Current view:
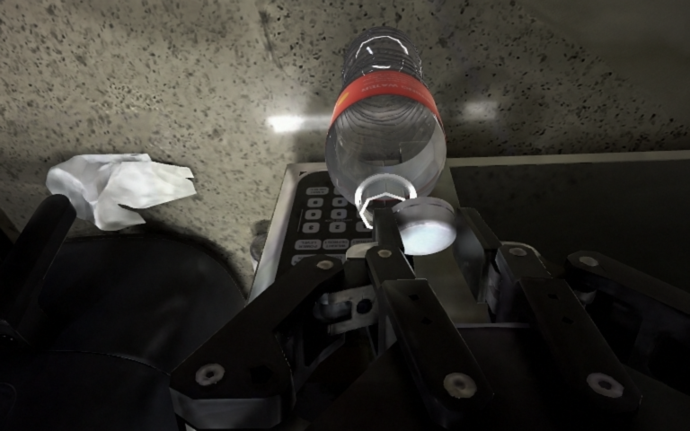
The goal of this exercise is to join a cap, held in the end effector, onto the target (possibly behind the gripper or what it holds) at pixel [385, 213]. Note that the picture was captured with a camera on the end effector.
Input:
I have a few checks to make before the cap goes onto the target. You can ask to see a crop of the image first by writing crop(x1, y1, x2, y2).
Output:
crop(330, 60, 550, 280)
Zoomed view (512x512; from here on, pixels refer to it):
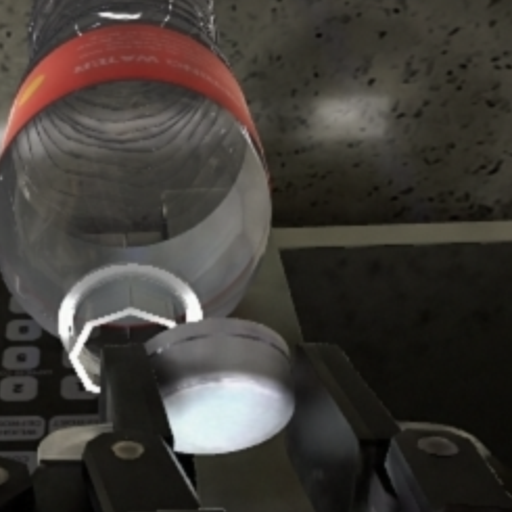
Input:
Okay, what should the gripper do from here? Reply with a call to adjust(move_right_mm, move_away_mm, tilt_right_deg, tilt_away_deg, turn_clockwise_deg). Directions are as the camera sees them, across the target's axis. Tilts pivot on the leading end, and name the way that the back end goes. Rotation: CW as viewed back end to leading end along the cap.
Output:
adjust(-14.4, 5.0, -1, -17, 0)
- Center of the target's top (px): x=129, y=356
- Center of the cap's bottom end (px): x=209, y=362
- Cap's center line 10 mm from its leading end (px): x=216, y=410
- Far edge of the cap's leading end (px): x=209, y=403
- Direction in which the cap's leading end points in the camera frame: [-0.02, -0.83, 0.56]
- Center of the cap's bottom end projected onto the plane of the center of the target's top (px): x=204, y=329
